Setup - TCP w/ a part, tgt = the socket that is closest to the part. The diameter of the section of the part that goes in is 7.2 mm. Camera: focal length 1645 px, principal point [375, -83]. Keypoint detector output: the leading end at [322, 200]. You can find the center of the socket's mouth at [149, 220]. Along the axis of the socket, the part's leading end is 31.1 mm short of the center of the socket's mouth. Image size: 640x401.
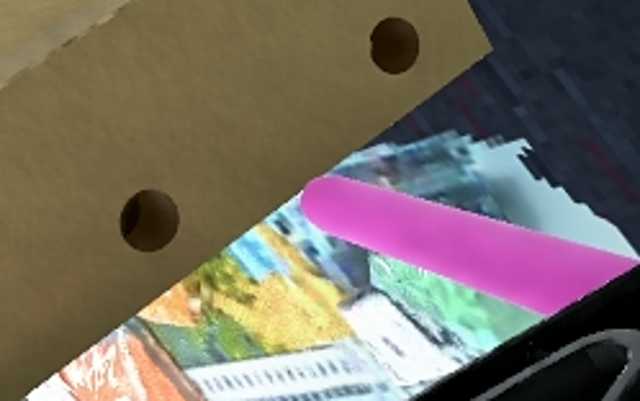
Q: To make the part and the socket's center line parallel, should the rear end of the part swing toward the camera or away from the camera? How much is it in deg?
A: Away, 4.2°

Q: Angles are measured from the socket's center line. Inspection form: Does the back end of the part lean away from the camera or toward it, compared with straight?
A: The back end leans 4.2° toward the camera.

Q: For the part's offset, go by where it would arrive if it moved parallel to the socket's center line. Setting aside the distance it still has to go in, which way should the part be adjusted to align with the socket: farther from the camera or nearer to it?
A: Nearer

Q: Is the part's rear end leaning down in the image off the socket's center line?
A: Yes

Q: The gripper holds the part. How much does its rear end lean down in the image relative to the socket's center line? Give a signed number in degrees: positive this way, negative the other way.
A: 3.3

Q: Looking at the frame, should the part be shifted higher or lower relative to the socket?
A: Lower
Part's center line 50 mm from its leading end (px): [506, 260]
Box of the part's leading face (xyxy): [298, 174, 345, 226]
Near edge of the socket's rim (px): [120, 214]
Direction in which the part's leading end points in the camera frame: [-0.39, 0.04, 0.92]
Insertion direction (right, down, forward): [-0.47, 0.08, 0.88]
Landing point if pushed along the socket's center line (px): [226, 184]
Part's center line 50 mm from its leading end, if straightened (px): [542, 238]
